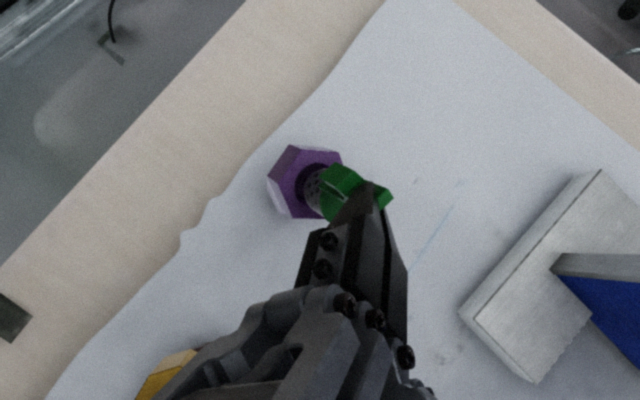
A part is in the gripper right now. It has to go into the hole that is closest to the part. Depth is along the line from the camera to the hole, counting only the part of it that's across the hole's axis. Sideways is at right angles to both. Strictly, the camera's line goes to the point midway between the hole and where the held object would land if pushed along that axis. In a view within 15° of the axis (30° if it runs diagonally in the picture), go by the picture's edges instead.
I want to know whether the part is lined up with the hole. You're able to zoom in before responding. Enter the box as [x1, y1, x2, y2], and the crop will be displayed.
[240, 100, 430, 290]
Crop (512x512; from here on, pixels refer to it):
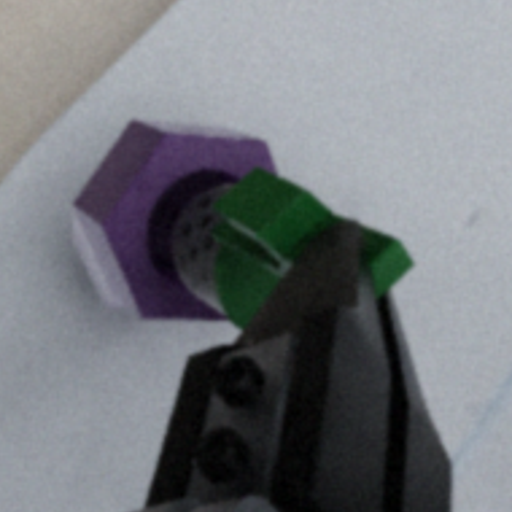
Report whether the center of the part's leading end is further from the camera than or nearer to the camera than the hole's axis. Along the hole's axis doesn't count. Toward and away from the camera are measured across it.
further
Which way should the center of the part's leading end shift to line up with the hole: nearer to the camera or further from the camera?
nearer
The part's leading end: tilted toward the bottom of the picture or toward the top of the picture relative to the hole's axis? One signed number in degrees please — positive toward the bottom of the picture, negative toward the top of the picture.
1
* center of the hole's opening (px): (205, 231)
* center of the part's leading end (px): (218, 237)
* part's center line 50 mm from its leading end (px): (351, 309)
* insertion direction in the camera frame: [-0.41, -0.26, 0.87]
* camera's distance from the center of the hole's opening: 20.5 cm
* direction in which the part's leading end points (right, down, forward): [-0.41, -0.25, 0.88]
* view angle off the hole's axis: 28 degrees
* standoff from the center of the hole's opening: 2.1 mm
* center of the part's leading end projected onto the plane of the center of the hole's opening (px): (214, 234)
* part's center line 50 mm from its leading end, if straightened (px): (350, 313)
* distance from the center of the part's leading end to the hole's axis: 2.1 mm
